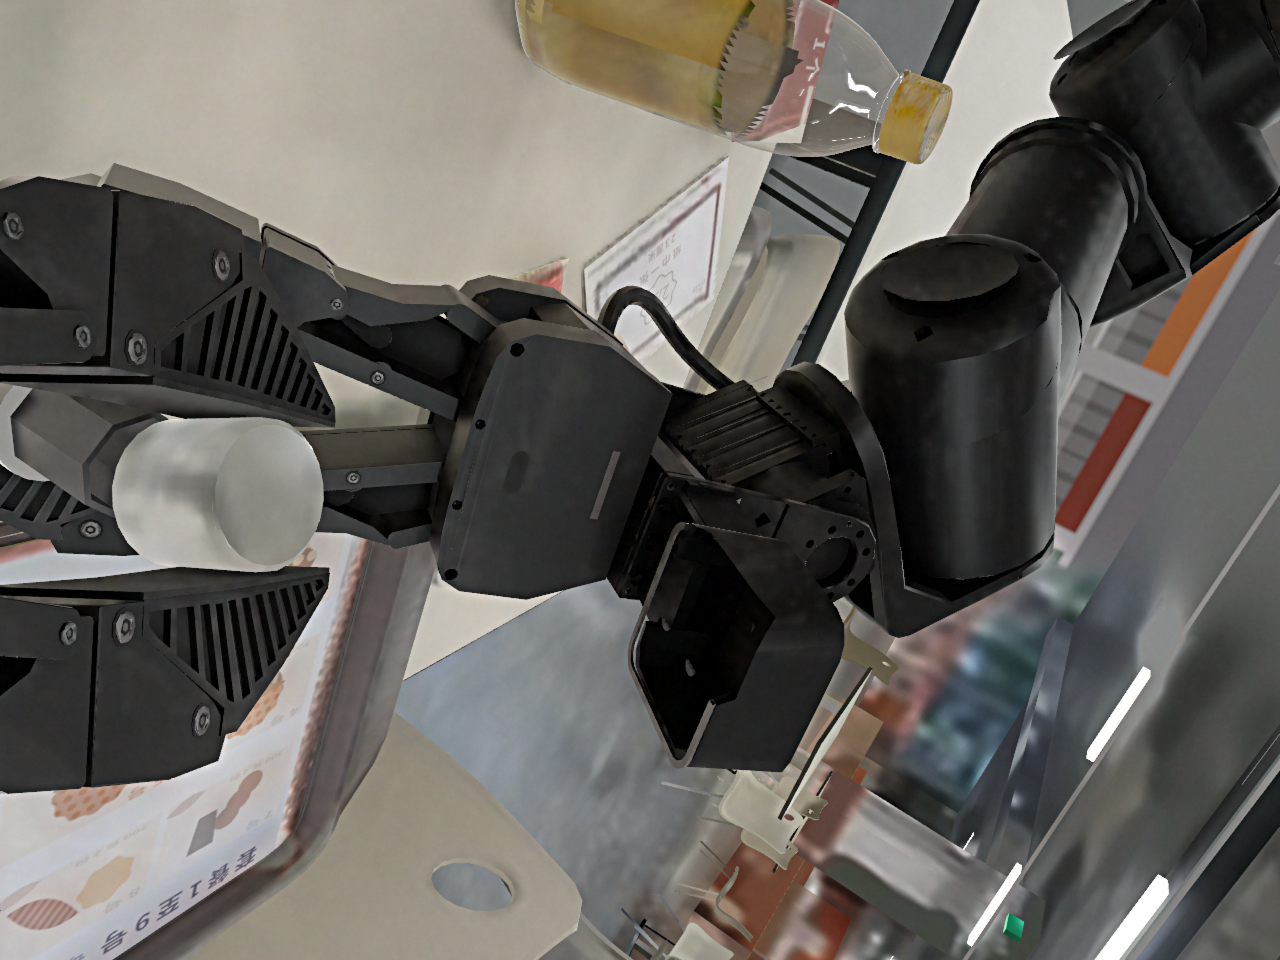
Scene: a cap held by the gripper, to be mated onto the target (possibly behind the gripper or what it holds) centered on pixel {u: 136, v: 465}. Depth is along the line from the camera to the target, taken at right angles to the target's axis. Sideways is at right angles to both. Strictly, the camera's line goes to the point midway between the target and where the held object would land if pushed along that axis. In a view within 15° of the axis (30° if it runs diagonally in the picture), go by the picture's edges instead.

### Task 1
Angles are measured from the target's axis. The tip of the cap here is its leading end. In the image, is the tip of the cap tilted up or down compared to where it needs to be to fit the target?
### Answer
down
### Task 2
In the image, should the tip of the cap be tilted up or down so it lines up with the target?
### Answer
up
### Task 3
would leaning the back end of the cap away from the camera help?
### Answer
yes
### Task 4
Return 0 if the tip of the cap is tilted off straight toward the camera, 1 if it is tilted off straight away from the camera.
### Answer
1
